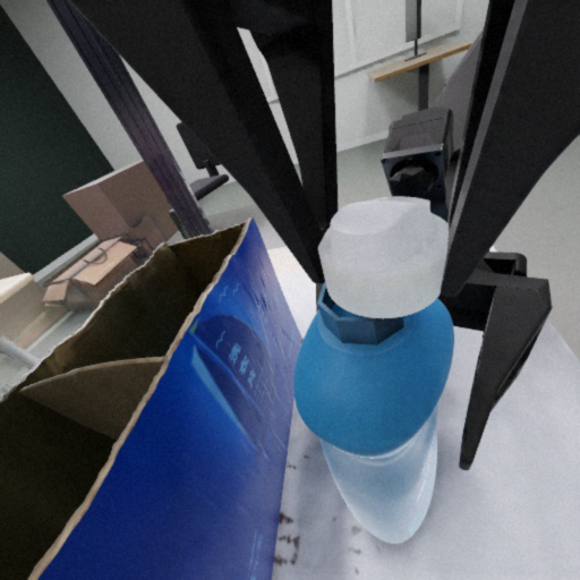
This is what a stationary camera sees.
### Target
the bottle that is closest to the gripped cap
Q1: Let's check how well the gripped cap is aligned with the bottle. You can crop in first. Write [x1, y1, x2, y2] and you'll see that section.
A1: [310, 180, 530, 400]
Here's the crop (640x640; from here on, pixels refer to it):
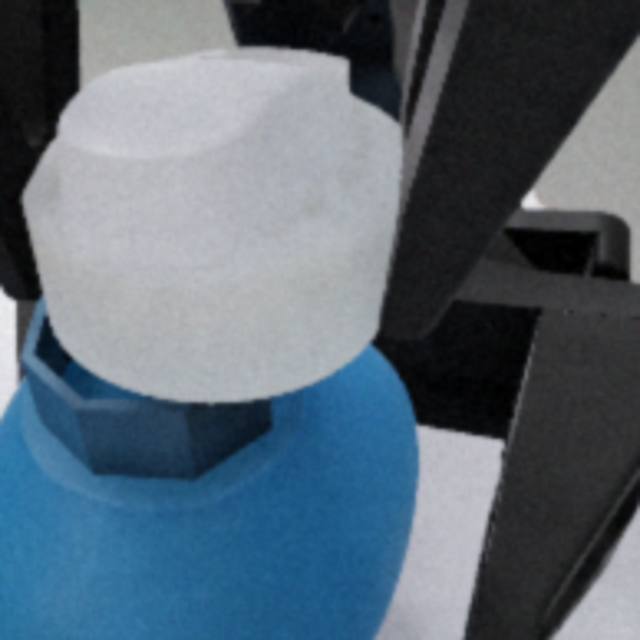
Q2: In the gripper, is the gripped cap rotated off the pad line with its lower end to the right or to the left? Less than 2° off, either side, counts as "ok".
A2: ok
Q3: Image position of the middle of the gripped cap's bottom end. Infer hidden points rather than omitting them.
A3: (204, 284)
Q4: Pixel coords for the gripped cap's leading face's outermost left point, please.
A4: (46, 299)
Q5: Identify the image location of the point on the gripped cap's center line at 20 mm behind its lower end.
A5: (201, 98)
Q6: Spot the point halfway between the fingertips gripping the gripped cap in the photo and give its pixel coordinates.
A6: (203, 281)
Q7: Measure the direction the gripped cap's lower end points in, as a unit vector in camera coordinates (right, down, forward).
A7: [0.24, 0.74, 0.63]
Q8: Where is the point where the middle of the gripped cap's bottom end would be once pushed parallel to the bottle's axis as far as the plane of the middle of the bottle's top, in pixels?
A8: (207, 316)
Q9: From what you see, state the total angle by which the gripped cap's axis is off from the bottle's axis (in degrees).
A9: 4°
